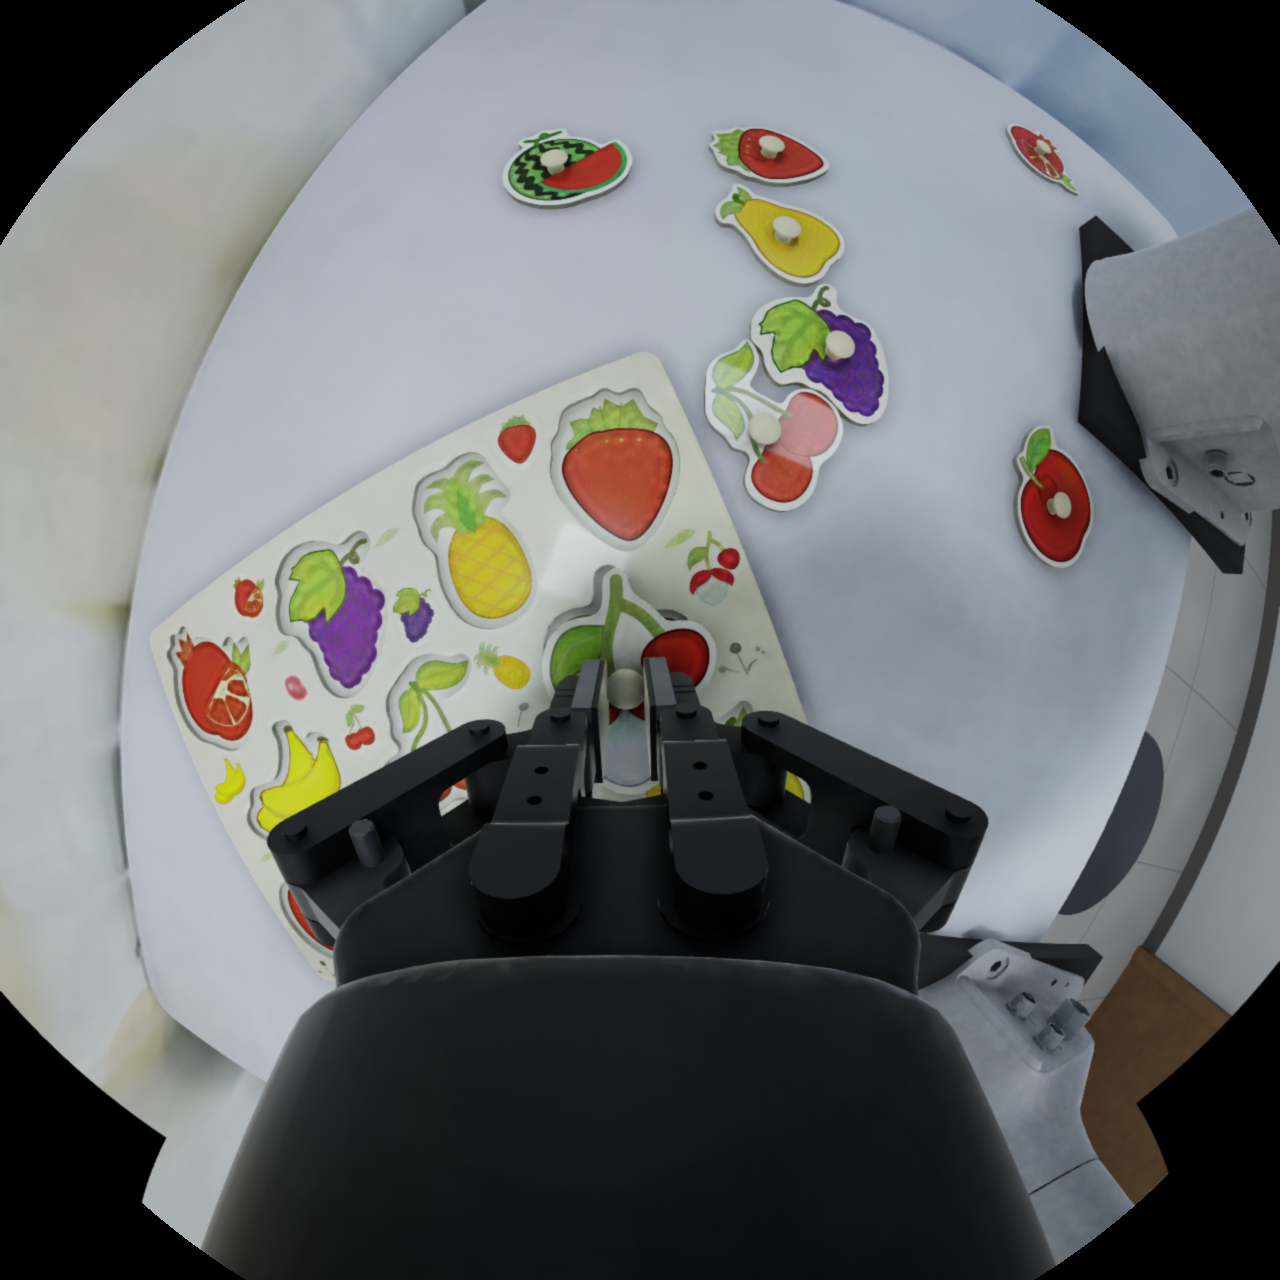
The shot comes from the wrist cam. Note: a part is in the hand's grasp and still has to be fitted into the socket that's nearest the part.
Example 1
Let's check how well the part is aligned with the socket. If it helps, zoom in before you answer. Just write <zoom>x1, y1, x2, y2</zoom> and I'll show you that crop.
<zoom>370, 430, 750, 810</zoom>
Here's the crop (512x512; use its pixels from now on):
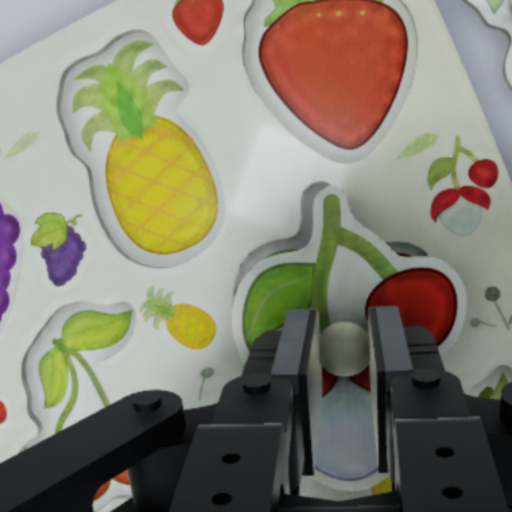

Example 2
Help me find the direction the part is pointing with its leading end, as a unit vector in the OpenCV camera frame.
[-0.02, -0.22, 0.98]

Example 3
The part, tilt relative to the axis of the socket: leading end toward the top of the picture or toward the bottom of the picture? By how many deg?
6° up

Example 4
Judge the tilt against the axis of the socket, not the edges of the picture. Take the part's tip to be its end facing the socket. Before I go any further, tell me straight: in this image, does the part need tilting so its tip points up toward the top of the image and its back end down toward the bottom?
No

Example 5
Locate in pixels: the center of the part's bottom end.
(339, 346)

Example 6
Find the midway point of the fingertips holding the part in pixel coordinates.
(344, 359)

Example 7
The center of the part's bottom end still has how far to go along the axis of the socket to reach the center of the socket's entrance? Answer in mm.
Unclear when looking along the axis: probably 23 to 44 mm. A side view would settle it.

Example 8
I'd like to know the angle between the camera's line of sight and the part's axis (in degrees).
18

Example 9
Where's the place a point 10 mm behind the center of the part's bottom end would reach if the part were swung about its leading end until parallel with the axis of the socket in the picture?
(338, 355)

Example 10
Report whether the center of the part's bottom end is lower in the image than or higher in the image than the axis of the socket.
Lower

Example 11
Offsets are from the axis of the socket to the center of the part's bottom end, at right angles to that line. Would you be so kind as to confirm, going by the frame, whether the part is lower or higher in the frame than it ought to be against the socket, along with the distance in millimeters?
Lower, 0.8 mm

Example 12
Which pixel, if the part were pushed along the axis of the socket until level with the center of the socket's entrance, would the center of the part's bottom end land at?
(341, 328)

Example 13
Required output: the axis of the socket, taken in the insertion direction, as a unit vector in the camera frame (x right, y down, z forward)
[-0.01, -0.11, 0.99]

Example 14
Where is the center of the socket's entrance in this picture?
(327, 325)

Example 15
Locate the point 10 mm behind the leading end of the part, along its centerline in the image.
(338, 360)
